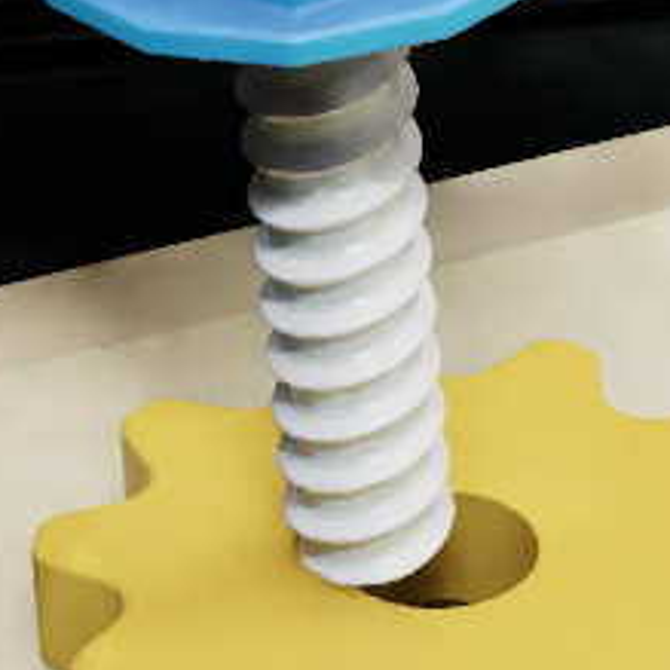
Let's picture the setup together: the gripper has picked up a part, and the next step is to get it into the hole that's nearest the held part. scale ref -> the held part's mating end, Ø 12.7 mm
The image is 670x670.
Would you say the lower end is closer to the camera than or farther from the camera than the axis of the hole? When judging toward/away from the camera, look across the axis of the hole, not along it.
closer
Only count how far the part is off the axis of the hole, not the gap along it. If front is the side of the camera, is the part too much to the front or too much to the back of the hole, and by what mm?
Too much to the front, 0.6 mm.
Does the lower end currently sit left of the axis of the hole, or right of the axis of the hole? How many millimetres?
4.1 mm left
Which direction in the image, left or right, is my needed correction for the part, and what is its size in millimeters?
Right, 4.1 mm
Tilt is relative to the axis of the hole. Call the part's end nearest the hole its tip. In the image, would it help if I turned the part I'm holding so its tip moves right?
No
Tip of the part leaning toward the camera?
No
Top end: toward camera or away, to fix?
away
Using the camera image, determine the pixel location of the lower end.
(374, 543)
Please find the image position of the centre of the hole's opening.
(436, 547)
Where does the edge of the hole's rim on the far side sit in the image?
(434, 488)
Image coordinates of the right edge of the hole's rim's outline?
(539, 544)
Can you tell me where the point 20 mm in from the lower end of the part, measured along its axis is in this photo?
(348, 291)
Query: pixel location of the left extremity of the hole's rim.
(333, 549)
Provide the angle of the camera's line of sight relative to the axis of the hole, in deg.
54.9
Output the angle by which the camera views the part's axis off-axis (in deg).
53.4
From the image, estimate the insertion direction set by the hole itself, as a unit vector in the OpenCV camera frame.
[0.03, 0.84, 0.55]
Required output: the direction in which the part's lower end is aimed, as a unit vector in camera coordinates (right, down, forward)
[0.09, 0.82, 0.57]
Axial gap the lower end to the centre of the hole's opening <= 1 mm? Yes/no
yes
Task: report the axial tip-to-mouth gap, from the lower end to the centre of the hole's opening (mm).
0.9
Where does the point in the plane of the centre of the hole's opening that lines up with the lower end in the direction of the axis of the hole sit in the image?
(374, 554)
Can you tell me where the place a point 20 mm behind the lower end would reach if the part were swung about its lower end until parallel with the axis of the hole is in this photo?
(366, 285)
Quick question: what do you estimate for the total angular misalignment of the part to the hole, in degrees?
3.6
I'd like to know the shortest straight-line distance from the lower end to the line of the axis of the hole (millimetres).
4.1
